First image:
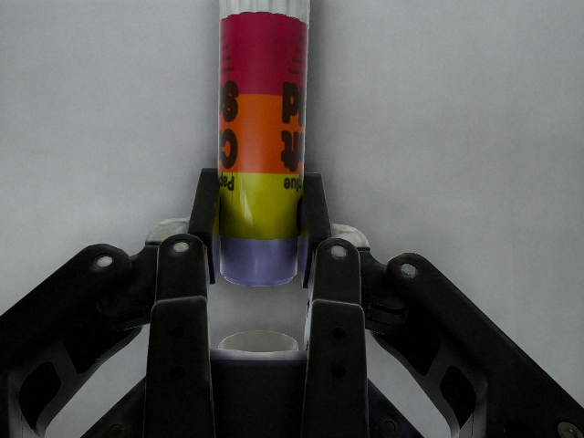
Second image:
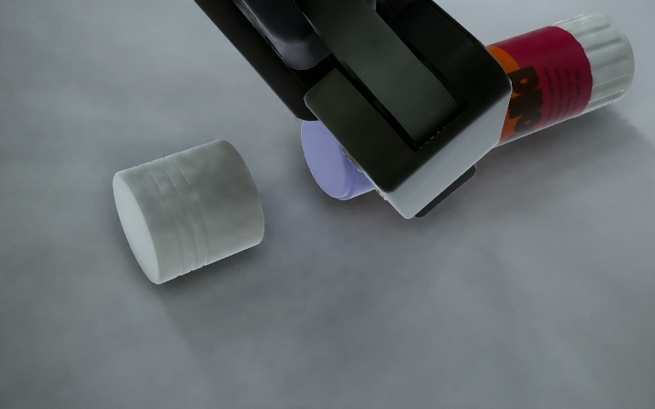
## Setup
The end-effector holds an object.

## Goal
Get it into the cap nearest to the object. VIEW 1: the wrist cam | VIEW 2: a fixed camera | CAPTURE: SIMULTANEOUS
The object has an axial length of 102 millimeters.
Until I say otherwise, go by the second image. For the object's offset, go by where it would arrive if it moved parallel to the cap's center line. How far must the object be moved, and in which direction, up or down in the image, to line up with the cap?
1.4 mm down
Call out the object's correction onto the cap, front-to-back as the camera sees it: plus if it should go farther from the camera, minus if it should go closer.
+1.3 mm
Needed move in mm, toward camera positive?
-1.3 mm
